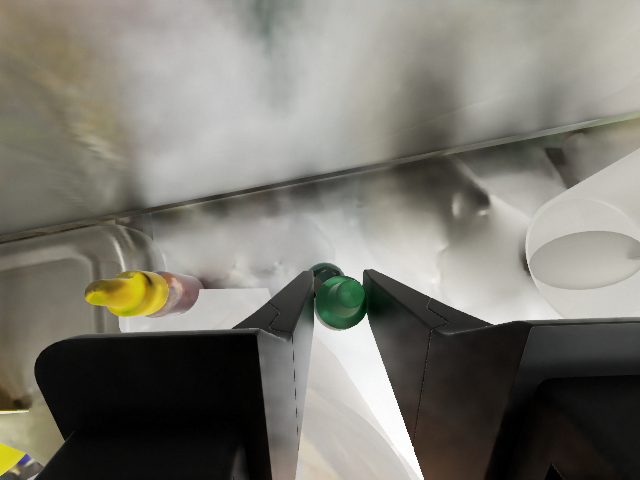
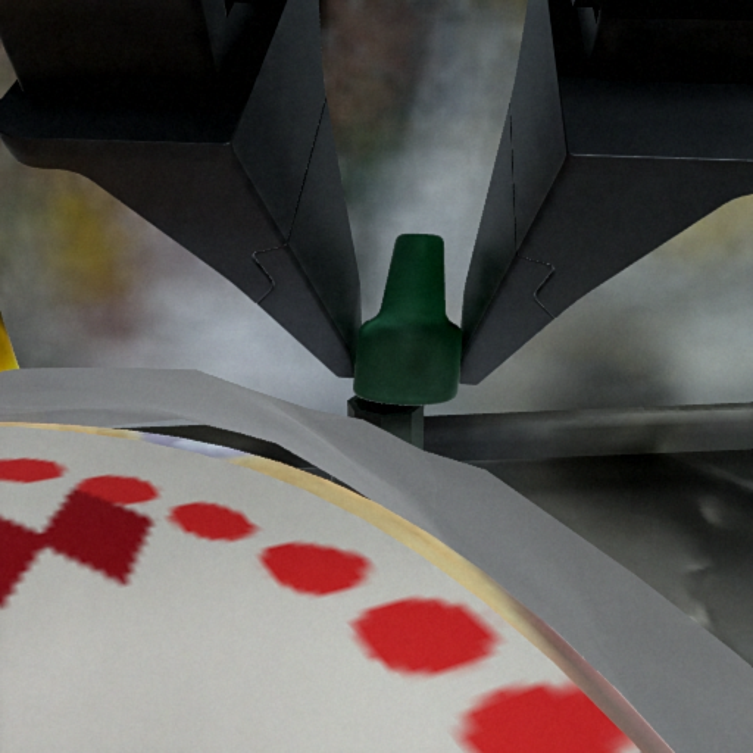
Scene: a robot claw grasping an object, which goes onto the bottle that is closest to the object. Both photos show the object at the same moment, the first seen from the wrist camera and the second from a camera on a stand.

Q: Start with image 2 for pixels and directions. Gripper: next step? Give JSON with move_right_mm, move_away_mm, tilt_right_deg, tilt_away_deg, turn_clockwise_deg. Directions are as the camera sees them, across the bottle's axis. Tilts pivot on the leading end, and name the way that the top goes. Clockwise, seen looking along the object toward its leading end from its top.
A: {"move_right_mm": -4.0, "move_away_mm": 9.3, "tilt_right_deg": -2, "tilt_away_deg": -11, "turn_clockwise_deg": 0}
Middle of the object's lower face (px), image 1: [338, 305]
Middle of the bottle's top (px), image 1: [326, 284]
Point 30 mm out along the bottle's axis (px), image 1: [327, 282]
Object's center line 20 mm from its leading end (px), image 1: [342, 297]
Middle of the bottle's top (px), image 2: [385, 401]
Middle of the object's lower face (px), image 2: [405, 396]
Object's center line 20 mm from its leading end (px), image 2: [409, 292]
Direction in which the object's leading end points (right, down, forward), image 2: [-0.04, 0.98, 0.17]
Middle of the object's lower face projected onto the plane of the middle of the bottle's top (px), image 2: [404, 420]
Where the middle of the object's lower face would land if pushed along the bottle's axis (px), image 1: [337, 304]

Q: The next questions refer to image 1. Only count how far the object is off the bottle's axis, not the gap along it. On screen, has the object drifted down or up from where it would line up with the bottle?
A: Down

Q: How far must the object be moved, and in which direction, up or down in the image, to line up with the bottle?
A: 8.8 mm up
